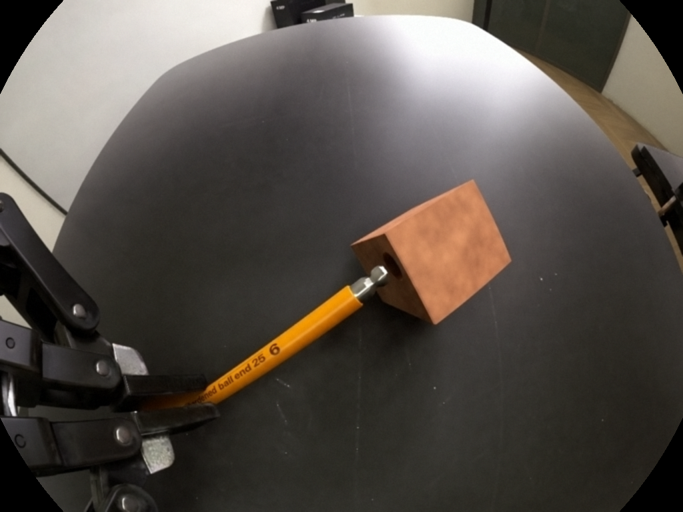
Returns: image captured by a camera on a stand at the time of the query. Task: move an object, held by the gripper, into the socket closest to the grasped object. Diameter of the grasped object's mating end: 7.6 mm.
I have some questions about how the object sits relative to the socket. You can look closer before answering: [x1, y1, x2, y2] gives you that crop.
[310, 230, 430, 350]
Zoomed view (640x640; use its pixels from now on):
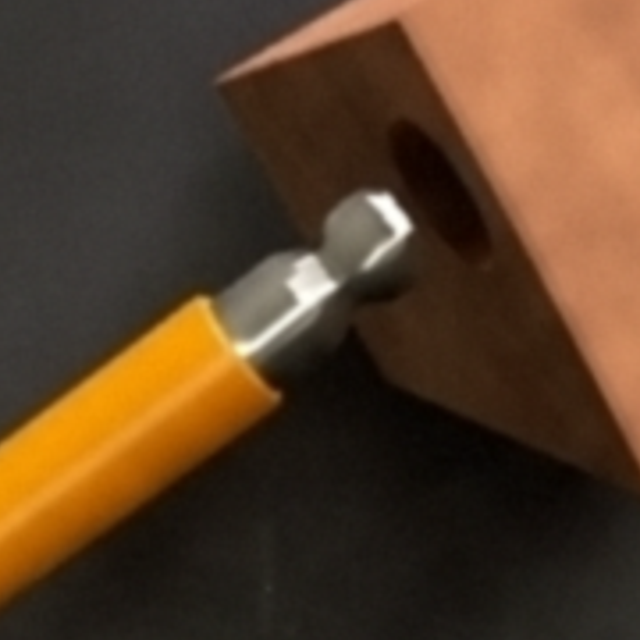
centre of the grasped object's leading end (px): [409, 220]
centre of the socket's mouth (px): [438, 193]
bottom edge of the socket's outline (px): [487, 269]
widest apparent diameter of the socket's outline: 180 px
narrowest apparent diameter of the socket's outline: 52 px
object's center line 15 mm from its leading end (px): [194, 382]
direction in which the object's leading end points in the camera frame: [0.79, -0.61, -0.09]
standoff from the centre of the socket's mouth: 3.3 mm
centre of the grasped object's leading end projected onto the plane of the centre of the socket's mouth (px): [457, 188]
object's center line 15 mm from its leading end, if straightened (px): [178, 365]
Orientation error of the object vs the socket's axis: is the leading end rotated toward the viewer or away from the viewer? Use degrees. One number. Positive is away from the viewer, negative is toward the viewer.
-14
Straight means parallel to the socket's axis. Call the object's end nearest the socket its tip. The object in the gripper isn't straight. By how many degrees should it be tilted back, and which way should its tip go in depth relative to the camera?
14°, tip away from the camera
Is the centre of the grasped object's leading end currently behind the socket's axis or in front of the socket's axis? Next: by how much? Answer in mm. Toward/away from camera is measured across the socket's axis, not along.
in front, 3.6 mm
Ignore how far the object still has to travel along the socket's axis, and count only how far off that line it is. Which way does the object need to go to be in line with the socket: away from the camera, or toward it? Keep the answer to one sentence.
It needs to go away from the camera.
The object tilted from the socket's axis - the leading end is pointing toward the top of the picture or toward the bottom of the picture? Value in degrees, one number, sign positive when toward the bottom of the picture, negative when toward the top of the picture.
-5
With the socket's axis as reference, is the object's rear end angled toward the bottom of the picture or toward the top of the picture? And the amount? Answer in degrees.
down, 5°
